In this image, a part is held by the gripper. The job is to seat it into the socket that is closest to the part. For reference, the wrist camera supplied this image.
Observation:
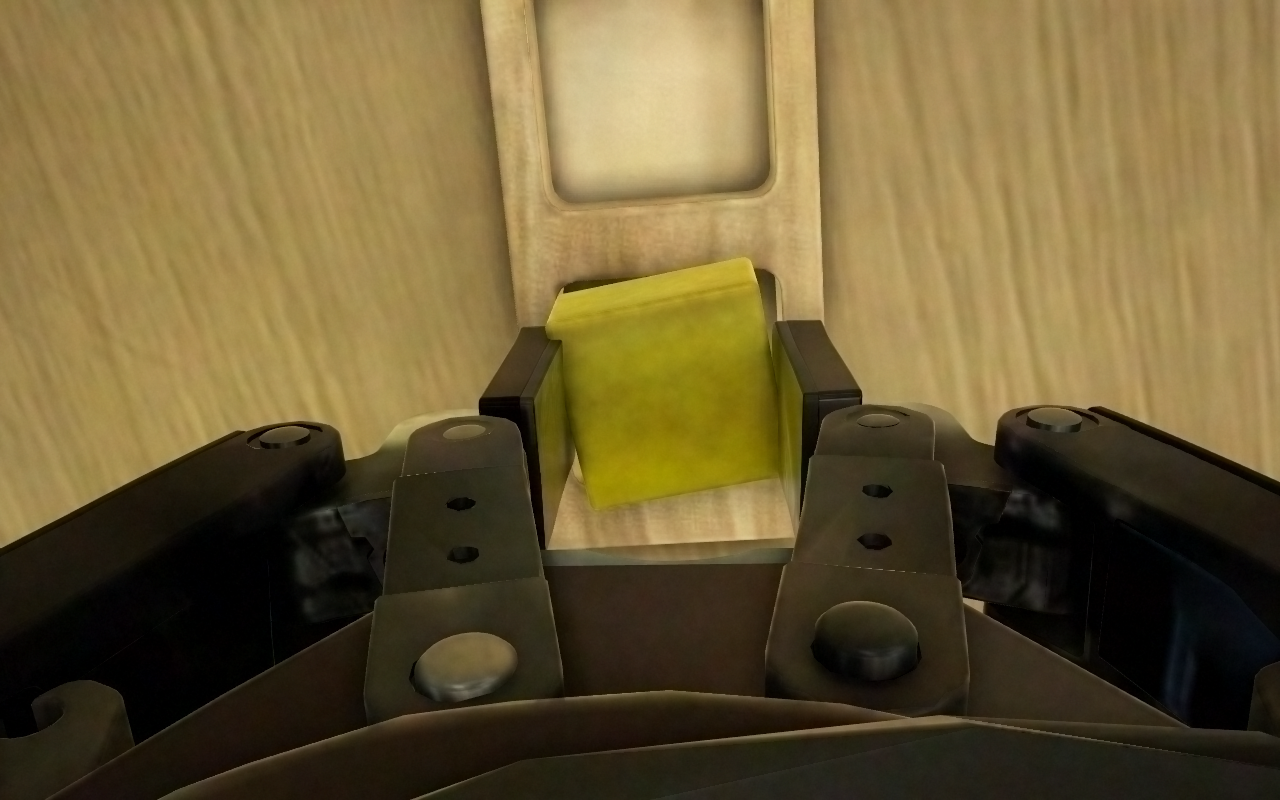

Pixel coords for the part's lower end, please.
(671, 365)
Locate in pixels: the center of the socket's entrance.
(675, 381)
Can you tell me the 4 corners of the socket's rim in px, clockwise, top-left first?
(553, 281), (783, 266), (790, 477), (573, 489)
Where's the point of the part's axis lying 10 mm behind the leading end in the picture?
(671, 385)
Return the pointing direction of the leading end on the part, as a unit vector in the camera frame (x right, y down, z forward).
[0.03, -0.35, 0.94]
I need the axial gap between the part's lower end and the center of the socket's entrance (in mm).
15.6 mm
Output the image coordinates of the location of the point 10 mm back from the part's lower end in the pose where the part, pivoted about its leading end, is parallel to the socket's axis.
(670, 381)
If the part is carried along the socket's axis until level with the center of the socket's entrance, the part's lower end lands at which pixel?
(671, 342)
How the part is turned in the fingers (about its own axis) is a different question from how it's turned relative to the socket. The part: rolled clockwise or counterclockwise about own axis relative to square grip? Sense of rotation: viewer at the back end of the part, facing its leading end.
Counterclockwise
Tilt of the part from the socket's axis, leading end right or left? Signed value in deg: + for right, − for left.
-0.4
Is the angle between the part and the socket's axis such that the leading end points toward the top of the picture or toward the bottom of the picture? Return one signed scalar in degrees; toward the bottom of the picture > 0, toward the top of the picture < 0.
-3.6
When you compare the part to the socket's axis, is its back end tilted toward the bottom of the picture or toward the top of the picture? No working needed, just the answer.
Down
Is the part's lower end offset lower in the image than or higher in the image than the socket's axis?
Higher
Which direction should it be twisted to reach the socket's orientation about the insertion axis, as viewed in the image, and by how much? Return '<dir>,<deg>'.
clockwise,7.9
